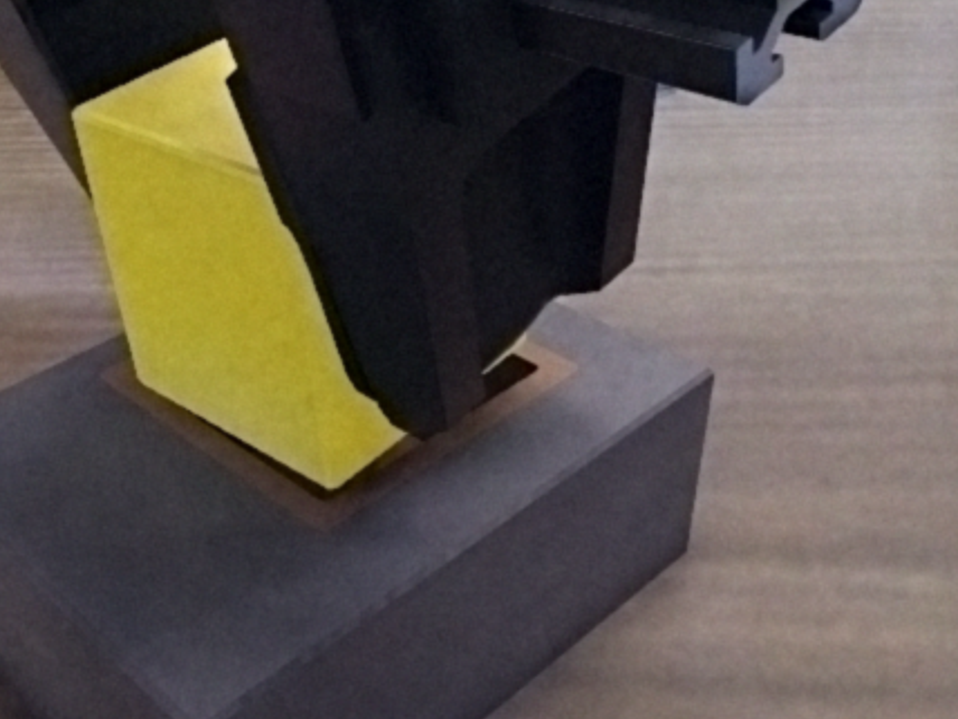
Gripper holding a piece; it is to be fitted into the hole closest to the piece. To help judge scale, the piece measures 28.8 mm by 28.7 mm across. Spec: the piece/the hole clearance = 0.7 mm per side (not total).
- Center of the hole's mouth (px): [334, 370]
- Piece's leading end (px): [330, 364]
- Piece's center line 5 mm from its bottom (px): [324, 323]
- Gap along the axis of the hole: 1.2 mm
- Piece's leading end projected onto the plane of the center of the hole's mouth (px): [330, 373]
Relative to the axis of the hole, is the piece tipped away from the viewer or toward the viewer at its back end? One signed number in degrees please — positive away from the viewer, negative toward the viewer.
-2
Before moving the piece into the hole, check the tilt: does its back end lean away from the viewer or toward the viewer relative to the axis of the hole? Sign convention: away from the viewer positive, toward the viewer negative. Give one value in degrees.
-2
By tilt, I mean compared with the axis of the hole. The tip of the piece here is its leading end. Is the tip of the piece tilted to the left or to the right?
The tip is tilted to the right.
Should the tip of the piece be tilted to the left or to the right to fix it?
The tip should be tilted to the left.
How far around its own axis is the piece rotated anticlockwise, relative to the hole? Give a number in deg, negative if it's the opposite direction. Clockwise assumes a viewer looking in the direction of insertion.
3
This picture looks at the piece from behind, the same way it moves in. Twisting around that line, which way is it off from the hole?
Counterclockwise.
